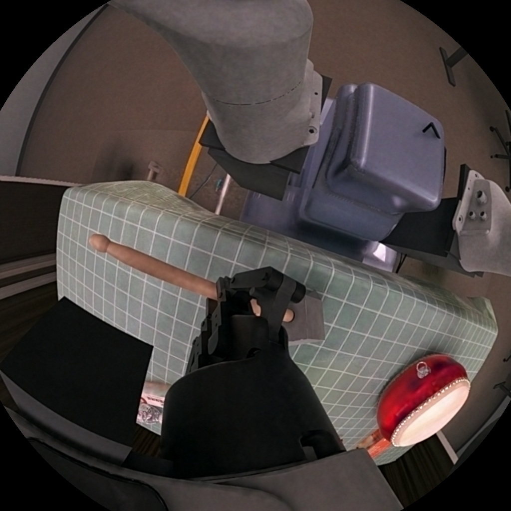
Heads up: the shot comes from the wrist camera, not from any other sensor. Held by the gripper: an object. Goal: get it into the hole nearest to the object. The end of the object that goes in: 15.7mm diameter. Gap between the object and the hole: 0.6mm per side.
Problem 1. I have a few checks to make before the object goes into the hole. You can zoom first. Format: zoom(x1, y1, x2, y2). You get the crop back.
zoom(240, 260, 340, 360)
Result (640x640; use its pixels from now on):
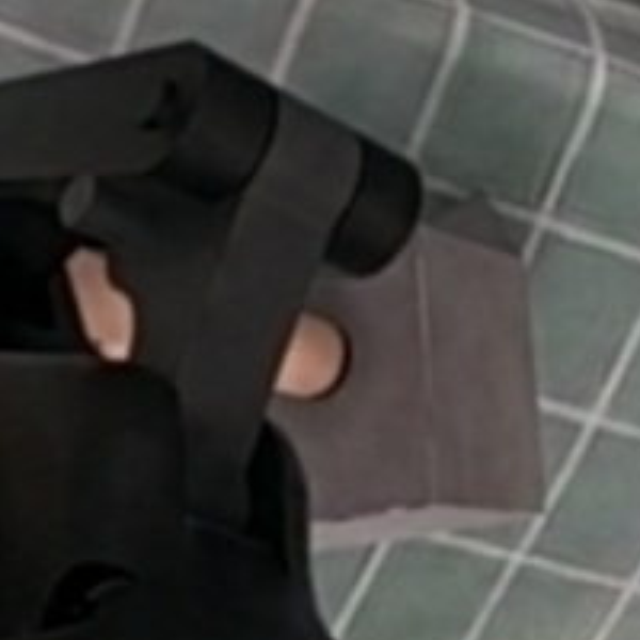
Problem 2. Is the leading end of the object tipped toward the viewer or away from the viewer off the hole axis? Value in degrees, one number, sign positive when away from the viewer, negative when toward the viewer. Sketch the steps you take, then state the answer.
Leading end at (320,360)
50 mm back along its center line: (133,302)
If it were straight, that would be at (125,315)
The difference has a component of 4.5 px toward the viewer
At about 3.37 px/mm, that's 4.5 / 3.37 = 1.3 mm
Its rear end leans asin(1.3 / 50) = 1° that way, so its leading end points away from the viewer
Final answer: 1
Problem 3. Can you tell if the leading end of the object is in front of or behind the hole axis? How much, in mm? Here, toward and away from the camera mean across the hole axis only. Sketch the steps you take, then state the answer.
Leading end at (320,360), hole at (321,359)
Gap along the axis ≈ 2.1 mm
Pushed straight in, it lands at (327,362)
Its miss has a component of 6.3 px toward the viewer
Scale that way ≈ 3.49 px/mm
Offset = 6.3 / 3.49 = 1.8 mm
Final answer: 1.8 mm in front
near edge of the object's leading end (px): (346,366)
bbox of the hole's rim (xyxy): [291, 318, 351, 400]
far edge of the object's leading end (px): (295,355)
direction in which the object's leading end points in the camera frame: [0.76, 0.39, 0.52]
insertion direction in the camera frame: [0.79, 0.34, 0.51]
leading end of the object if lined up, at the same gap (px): (314,358)
